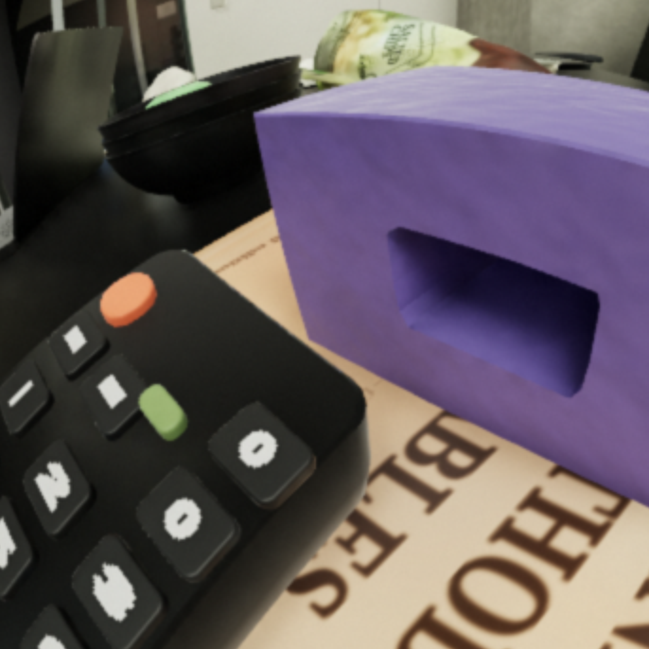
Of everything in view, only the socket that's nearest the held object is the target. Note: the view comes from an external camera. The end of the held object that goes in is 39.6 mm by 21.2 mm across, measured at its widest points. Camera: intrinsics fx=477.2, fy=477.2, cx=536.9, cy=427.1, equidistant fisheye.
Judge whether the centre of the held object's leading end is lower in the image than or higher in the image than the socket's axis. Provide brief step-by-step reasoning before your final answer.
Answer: Leading end at [270, 355], socket at [480, 309]
Gap along the axis ≈ 33.6 mm
Pushed straight in, it lands at [442, 237]
Its miss has a component of 80.4 px up in the image
Scale that way ≈ 6.09 px/mm
Offset = 80.4 / 6.09 = 13.2 mm
=> higher
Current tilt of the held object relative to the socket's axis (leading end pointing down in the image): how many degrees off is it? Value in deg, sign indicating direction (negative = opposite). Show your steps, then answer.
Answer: Leading end at [270, 355]
30 mm back along its center line: [87, 530]
If it were straight, that would be at [84, 528]
The difference has a component of 2.5 px down in the image
At about 9.22 px/mm, that's 2.5 / 9.22 = 0.3 mm
Its tail end leans asin(0.3 / 30) = 1° that way, so its leading end points up in the image
=> -1
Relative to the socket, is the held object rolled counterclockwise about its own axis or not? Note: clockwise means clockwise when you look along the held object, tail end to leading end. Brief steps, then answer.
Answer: Across its leading end, its midline runs from [197, 291] to [379, 442]
Matched to the socket, that would run from [206, 314] to [374, 418]
So it's rolled about 13° clockwise
=> no
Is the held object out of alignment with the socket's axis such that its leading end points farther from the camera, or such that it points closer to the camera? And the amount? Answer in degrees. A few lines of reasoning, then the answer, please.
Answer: Leading end at [270, 355]
30 mm back along its center line: [87, 530]
If it were straight, that would be at [84, 528]
The difference has a component of 0.9 px farther from the camera
At about 1.78 px/mm, that's 0.9 / 1.78 = 0.5 mm
Its tail end leans asin(0.5 / 30) = 1° that way, so its leading end points closer to the camera
=> closer, 1 deg
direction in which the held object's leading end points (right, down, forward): [0.51, -0.64, 0.57]
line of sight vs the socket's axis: 49 deg
